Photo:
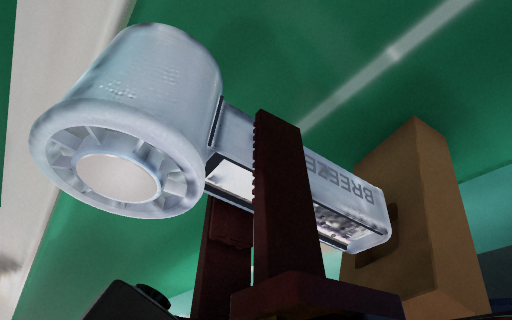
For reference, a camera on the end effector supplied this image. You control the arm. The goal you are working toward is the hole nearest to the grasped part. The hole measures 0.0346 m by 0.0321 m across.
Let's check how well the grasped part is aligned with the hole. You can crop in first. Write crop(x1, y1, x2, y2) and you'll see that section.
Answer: crop(130, 10, 440, 320)
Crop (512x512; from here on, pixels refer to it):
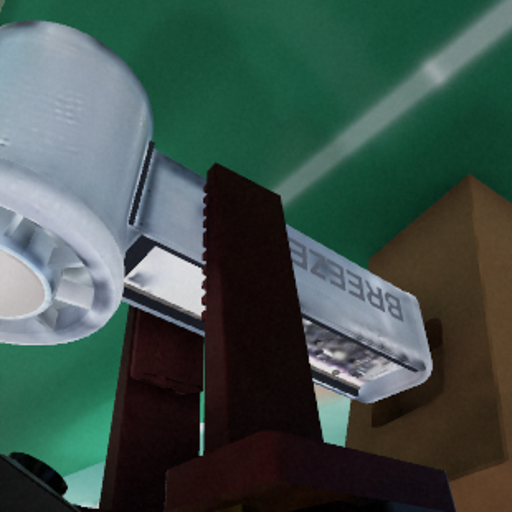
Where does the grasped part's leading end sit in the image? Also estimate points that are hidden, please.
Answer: (388, 348)
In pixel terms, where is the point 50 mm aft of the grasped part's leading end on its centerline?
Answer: (272, 291)
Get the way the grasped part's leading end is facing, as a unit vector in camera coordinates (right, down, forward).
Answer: [0.83, 0.42, 0.37]
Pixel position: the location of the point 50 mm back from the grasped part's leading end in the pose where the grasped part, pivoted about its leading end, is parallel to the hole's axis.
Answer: (265, 268)
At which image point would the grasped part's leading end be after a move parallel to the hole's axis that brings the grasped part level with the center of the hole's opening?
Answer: (410, 363)
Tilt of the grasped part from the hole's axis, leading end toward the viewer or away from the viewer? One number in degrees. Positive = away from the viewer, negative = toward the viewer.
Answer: +17.5
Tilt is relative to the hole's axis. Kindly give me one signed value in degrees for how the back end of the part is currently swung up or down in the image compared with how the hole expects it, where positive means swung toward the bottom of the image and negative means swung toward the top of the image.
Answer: +5.3°
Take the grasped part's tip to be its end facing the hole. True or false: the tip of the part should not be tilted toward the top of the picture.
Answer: True
